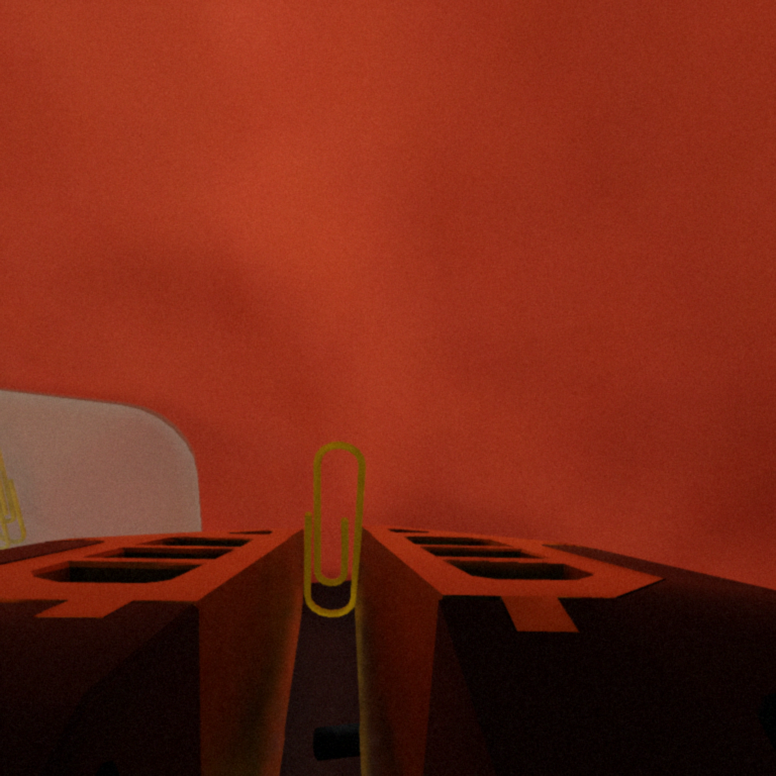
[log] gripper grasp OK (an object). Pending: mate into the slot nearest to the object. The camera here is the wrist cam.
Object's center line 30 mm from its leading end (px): (333, 469)
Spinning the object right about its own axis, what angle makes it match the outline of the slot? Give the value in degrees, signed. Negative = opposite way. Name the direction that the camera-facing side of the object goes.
11.5
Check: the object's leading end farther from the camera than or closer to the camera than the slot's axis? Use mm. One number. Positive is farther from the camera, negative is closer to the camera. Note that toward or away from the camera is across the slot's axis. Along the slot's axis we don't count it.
0.3
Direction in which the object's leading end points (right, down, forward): [-0.06, 0.90, 0.44]
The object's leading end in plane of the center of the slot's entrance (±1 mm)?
No
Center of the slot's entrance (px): (349, 740)
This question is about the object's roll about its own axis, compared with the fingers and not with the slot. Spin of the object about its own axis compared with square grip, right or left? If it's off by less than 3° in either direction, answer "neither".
Left
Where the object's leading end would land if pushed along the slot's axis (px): (324, 738)
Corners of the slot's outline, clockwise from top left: (311, 727), (382, 720), (387, 752), (313, 761)
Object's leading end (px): (330, 616)
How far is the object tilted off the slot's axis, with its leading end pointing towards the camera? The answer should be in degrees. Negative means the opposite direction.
1.0
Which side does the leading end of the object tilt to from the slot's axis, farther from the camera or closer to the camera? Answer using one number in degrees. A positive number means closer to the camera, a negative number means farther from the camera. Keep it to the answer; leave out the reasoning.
1.0
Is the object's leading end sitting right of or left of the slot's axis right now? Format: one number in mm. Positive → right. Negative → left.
-4.8
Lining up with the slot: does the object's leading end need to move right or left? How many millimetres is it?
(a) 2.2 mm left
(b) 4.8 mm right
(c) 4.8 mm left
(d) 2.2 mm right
b
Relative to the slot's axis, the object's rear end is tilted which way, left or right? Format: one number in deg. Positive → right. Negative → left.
-0.8
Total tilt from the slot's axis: 1.3°
